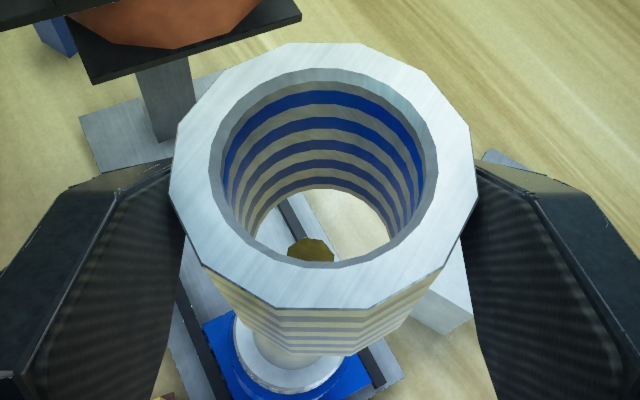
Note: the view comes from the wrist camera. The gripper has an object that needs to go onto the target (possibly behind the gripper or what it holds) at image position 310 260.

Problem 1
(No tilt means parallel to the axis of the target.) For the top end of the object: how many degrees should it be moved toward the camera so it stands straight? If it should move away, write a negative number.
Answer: -2.9°

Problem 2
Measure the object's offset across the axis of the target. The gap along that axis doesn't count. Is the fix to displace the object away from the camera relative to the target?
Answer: No

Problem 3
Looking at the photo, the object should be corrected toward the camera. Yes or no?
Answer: Yes

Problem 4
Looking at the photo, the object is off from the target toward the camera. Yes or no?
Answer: No

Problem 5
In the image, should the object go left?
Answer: Yes

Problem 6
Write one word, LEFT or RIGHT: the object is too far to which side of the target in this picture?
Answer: RIGHT

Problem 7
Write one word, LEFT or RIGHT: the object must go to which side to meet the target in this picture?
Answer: LEFT

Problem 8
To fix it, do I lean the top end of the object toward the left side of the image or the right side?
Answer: Right side

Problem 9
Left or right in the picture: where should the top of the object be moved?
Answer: Right

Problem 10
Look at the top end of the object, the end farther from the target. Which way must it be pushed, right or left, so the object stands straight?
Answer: Right
